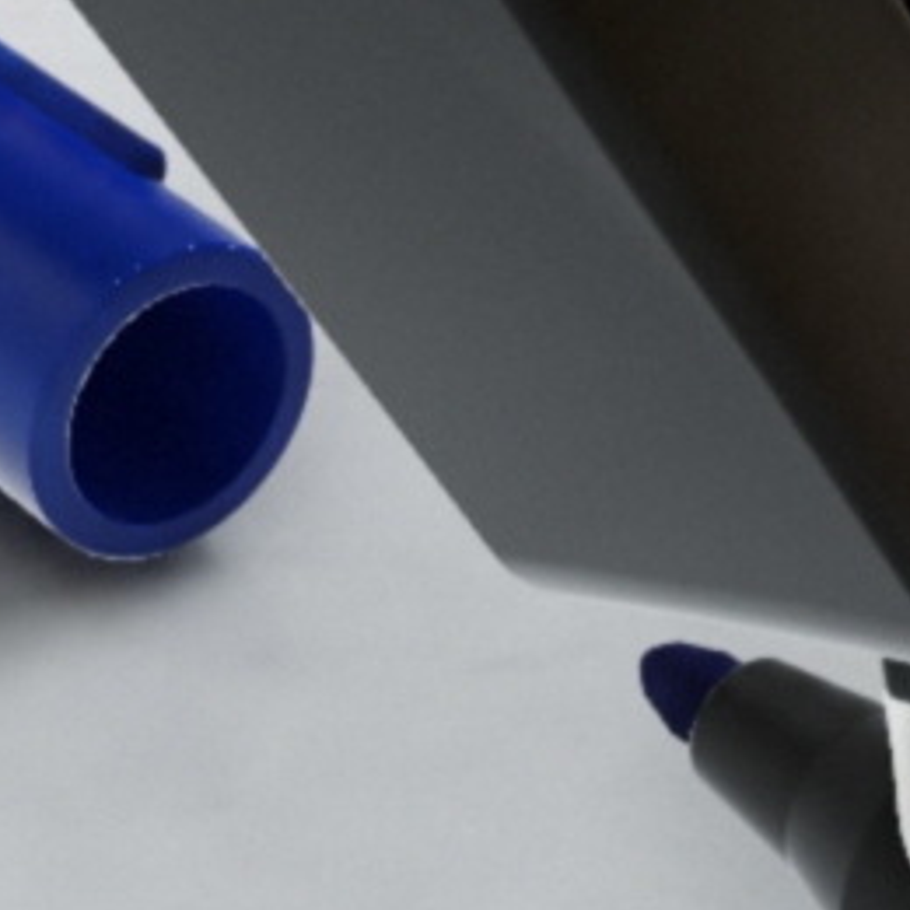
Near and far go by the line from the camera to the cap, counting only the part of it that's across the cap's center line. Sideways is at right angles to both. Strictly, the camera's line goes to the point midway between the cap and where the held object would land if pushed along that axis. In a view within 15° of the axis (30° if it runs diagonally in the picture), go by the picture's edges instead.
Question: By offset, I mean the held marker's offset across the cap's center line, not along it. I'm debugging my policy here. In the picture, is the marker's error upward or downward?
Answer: Upward

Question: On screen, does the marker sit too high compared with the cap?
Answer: Yes

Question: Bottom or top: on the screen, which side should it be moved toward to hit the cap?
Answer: bottom

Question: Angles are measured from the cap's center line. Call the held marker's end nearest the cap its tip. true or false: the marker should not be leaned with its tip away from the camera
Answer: true
